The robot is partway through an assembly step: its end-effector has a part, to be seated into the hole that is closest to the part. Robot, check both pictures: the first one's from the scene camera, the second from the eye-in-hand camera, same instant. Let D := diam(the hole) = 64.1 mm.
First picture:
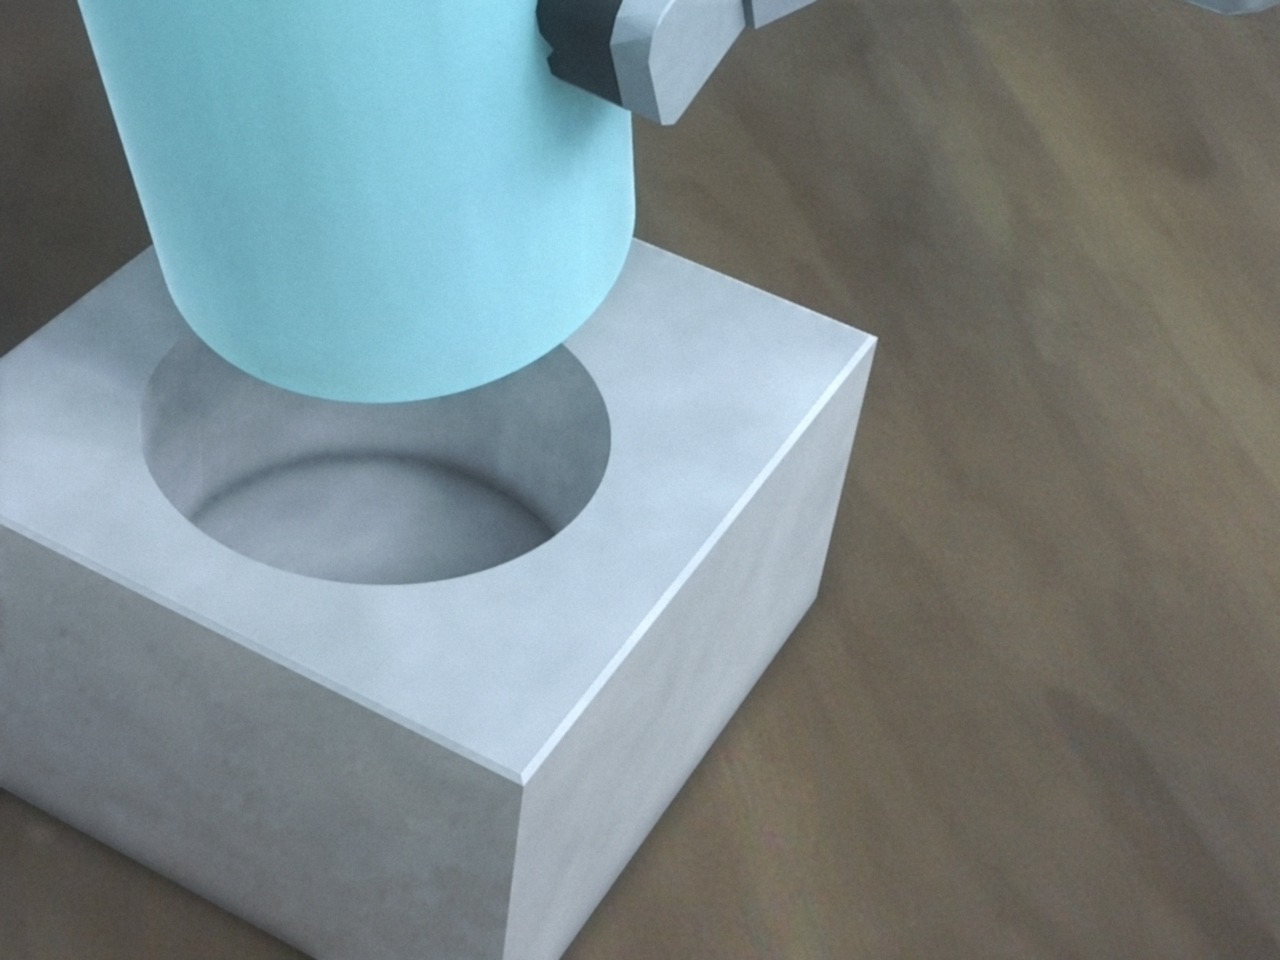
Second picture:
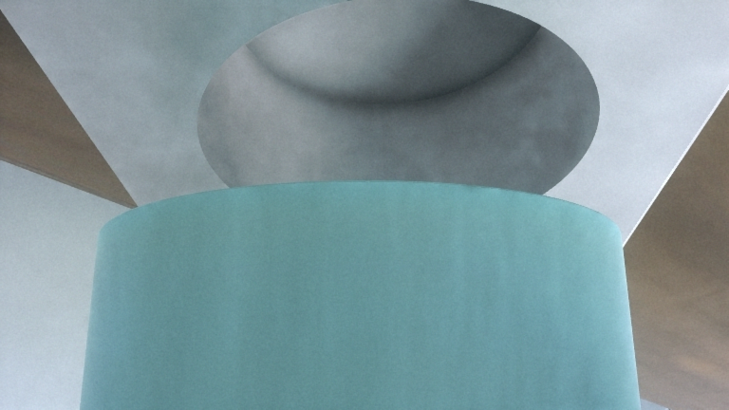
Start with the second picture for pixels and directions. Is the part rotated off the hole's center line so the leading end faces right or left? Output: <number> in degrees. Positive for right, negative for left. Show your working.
Leading end at [360, 252]
10 mm back along its center line: [360, 330]
If it were straight, that would be at [361, 326]
The difference has a component of 1.4 px left
At about 8.04 px/mm, that's 1.4 / 8.04 = 0.2 mm
Its rear end leans asin(0.2 / 10) = 1° that way, so its leading end points right
Answer: 1
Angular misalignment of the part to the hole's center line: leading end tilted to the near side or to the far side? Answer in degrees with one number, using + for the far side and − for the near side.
-15
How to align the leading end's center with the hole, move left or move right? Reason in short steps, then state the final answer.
Leading end at [360, 252], hole at [396, 147]
Gap along the axis ≈ 24.8 mm
Pushed straight in, it lands at [358, 103]
Its miss has a component of 36.6 px left
Scale that way ≈ 6.36 px/mm
Offset = 36.6 / 6.36 = 5.8 mm
Answer: Right
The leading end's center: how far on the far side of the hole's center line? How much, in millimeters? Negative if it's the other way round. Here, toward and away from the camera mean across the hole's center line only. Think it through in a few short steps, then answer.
The second picture: leading end at [360, 252], hole at [396, 147]
The first picture: leading end at [398, 216], hole at [378, 419]
Let g be the gap along the axis, d the offset away from the second picture's camera, and s the offset to the right in the second picture
s ≈ -5.8 mm
In the second picture it looks 13.4 mm out along the axis: 0.82 g + 0.58 d + 0.02 s = 13.4
In the first picture it looks 27.2 mm out along the axis: 0.76 g - 0.55 d - 0.35 s = 27.2
Solving: g = 24.7 mm, d = -11.6 mm
Answer: -11.6
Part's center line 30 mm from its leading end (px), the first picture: [368, 49]
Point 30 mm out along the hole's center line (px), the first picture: [386, 241]
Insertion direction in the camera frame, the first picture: [-0.11, 0.74, 0.66]
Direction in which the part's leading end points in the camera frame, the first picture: [0.03, 0.58, 0.81]
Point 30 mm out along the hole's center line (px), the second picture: [404, 320]
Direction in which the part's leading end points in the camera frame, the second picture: [-0.01, -0.96, 0.26]
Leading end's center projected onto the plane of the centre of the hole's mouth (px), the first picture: [391, 360]
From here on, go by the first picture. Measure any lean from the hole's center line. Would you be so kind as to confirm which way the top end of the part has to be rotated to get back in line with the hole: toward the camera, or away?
Away
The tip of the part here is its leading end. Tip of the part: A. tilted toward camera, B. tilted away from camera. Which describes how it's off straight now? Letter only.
B
